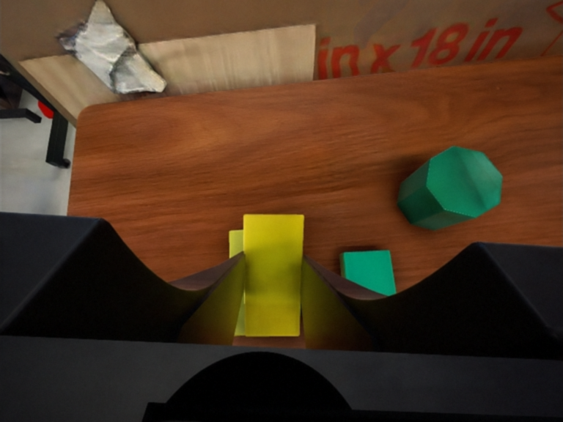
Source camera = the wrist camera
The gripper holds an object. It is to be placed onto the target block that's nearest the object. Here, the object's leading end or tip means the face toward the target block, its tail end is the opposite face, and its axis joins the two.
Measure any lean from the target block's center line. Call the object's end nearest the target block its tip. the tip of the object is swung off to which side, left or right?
left

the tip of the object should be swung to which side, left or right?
right

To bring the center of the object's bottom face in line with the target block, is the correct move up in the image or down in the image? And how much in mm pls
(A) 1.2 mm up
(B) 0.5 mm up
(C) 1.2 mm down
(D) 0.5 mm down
C

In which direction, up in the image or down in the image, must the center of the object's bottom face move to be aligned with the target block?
Down

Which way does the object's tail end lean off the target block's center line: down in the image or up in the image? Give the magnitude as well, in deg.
Up, 0.5°

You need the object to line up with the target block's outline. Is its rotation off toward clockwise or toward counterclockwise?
It's off toward clockwise.

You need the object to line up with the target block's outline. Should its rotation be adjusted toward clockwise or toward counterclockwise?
It should be adjusted toward counterclockwise.
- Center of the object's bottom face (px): (273, 277)
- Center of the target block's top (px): (253, 279)
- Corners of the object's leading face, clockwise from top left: (248, 224), (298, 224), (300, 335), (245, 336)
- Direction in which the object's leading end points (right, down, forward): [-0.04, 0.25, 0.97]
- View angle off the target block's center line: 8.1°
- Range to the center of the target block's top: 15.7 cm

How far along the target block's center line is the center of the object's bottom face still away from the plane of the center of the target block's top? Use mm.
Hard to tell from nearly end-on: probably 4 to 20 mm. A look from the side would settle it.
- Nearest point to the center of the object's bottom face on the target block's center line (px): (252, 279)
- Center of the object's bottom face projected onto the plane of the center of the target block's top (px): (274, 277)
